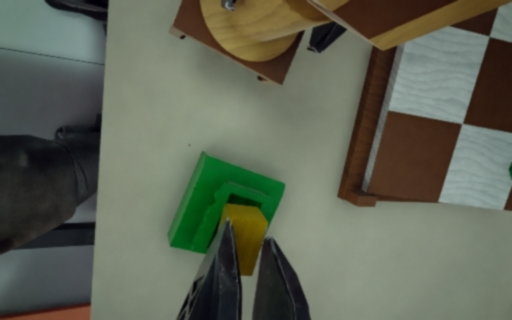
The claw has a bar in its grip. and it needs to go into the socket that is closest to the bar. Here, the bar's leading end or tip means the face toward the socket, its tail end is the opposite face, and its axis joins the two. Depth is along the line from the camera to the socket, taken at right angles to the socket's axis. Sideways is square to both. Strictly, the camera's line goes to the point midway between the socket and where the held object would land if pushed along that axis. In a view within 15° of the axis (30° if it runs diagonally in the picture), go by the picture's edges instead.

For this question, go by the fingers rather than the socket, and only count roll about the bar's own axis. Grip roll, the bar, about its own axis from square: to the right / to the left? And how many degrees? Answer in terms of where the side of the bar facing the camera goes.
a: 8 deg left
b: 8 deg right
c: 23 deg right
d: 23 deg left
a

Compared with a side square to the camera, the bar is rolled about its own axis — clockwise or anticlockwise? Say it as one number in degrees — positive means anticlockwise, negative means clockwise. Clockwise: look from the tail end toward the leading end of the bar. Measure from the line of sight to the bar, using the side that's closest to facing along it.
-35

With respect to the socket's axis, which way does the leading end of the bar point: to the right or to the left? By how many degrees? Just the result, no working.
right, 6 deg

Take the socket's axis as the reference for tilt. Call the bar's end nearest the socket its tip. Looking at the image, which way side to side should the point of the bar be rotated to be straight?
Left

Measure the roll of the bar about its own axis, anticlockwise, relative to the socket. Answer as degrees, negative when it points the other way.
10

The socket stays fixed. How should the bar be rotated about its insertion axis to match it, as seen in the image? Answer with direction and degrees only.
clockwise 10 degrees

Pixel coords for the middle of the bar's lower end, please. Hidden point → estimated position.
(234, 231)

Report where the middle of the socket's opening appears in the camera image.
(235, 224)

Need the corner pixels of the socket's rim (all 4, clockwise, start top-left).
(230, 192), (263, 202), (240, 255), (206, 248)

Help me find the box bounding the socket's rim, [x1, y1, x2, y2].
[206, 192, 263, 255]

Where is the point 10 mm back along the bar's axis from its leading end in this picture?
(240, 243)

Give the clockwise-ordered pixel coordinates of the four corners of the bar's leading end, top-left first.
(224, 202), (258, 206), (244, 257), (210, 255)

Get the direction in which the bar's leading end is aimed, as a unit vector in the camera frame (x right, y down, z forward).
[-0.29, -0.28, 0.91]

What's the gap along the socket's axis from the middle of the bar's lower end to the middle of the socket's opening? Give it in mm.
4 mm

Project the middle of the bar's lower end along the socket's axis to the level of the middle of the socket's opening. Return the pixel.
(232, 227)

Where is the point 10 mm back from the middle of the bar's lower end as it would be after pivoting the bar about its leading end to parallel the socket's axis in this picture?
(242, 242)

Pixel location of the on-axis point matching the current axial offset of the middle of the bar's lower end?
(238, 228)
